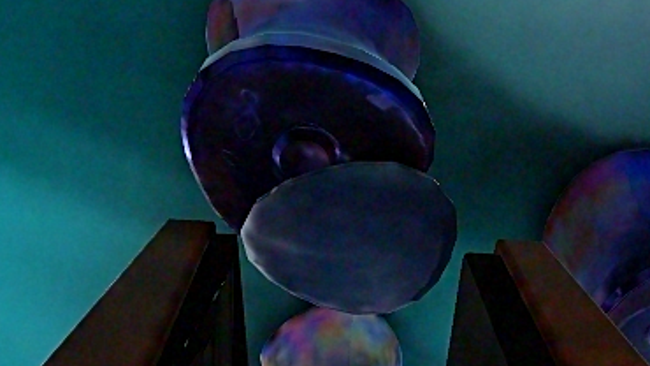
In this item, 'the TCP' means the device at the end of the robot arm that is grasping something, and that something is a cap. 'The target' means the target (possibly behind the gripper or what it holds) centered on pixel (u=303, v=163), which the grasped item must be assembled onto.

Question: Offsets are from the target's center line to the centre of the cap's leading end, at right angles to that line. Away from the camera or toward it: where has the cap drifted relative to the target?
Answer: Away from it

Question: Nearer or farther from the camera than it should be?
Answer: farther

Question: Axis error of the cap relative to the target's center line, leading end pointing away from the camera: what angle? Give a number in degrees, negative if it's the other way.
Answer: -4

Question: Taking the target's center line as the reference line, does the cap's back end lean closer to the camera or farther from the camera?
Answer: Farther

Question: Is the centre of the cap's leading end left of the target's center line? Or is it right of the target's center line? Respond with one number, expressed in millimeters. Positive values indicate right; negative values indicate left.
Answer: 4.8

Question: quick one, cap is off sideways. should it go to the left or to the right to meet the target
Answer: to the left
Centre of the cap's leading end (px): (353, 239)
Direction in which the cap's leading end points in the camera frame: [0.03, -0.74, 0.67]
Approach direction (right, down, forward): [0.01, -0.69, 0.73]
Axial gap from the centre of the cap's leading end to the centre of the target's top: 3.4 mm
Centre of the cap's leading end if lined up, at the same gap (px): (302, 185)
